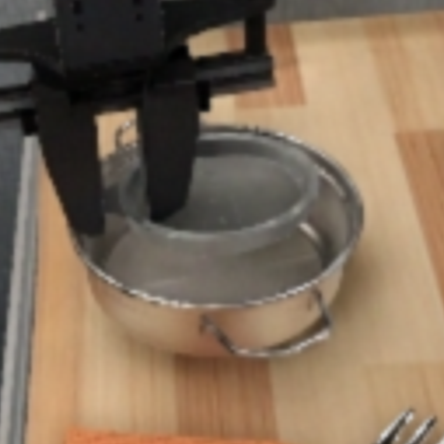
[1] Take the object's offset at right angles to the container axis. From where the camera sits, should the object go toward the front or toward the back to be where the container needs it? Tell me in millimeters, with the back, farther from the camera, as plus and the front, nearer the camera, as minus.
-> +5.2 mm

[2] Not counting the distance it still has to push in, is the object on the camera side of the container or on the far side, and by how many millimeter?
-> On the camera side, 5.2 mm.

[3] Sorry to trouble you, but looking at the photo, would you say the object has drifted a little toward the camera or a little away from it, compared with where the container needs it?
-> toward

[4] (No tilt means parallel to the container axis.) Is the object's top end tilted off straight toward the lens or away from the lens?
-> Away from the lens, 6 degrees.

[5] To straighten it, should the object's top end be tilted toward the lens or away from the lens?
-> Toward the lens, 6 degrees.

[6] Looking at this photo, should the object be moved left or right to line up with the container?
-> It should be moved left.

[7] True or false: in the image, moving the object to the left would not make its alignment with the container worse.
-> True

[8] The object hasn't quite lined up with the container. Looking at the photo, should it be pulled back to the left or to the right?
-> It should be pulled back to the left.

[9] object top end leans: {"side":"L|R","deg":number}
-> {"side":"L","deg":3}

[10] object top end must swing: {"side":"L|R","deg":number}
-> {"side":"R","deg":3}
